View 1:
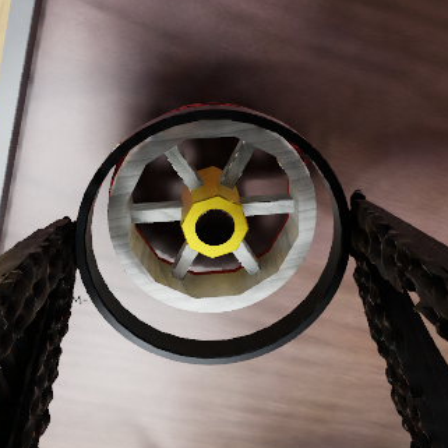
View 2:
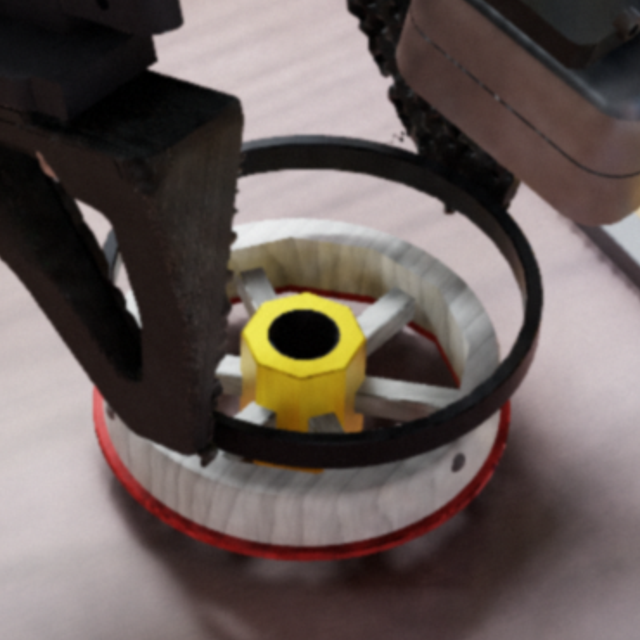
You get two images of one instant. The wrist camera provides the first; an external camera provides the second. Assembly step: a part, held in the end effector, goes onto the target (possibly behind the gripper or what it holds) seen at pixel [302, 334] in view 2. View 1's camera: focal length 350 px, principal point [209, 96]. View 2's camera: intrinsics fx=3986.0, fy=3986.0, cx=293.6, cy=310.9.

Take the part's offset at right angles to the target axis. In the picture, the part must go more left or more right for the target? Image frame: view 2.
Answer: More left

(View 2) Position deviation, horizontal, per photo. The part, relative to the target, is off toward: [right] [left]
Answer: Right

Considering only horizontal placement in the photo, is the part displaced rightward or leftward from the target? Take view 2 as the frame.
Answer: It's displaced rightward.

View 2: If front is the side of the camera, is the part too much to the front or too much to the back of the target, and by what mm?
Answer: Too much to the front, 1 mm.

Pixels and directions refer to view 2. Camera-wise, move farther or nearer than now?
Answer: Farther

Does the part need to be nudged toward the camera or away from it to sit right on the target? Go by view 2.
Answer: Away from it
